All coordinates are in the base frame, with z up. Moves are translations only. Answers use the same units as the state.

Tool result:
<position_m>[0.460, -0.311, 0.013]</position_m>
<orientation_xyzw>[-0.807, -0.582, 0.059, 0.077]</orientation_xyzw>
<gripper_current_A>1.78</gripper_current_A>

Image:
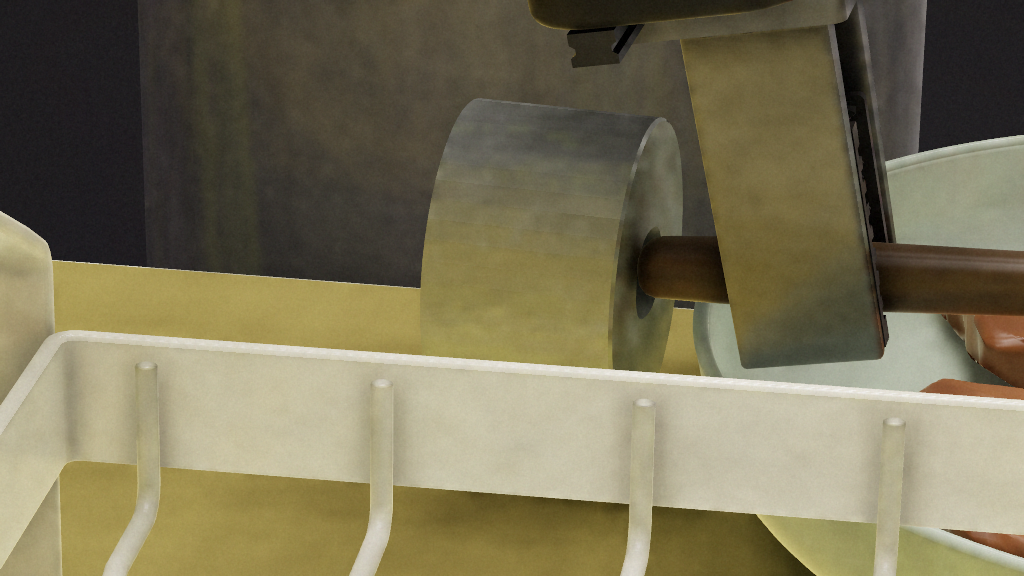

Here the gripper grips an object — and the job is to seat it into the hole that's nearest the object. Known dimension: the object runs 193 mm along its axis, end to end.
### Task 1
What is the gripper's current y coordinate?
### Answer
-0.311

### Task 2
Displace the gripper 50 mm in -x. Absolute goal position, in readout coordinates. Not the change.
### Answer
[0.410, -0.311, 0.013]
